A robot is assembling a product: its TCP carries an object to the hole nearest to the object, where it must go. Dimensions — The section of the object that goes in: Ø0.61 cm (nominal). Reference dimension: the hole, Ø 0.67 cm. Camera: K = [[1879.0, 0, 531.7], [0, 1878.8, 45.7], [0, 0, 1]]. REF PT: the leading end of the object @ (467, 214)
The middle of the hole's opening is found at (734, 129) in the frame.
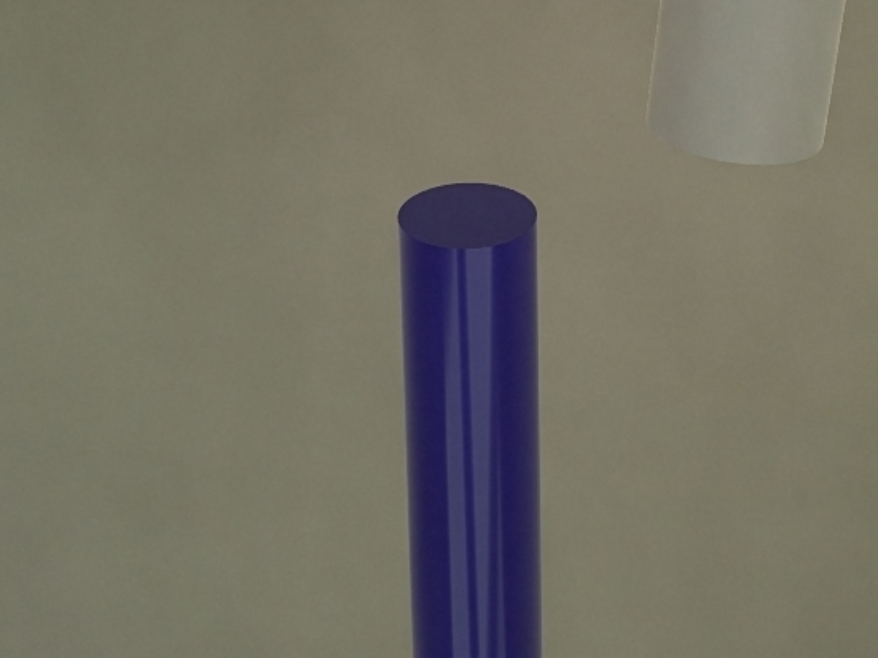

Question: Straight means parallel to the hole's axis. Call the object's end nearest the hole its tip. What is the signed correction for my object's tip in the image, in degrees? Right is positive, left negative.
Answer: 5°

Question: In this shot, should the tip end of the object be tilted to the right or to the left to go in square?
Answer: It should be tilted to the right.

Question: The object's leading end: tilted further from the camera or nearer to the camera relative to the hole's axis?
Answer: nearer

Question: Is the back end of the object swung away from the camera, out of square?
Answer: Yes

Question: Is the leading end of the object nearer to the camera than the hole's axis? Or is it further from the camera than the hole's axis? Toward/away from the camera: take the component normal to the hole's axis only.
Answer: nearer

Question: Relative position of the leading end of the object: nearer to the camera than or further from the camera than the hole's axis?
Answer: nearer
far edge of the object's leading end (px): (474, 182)
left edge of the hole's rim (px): (660, 120)
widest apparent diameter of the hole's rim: 148 px
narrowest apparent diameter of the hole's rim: 52 px
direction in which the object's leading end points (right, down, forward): [-0.01, -0.92, -0.39]
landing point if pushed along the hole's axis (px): (471, 163)
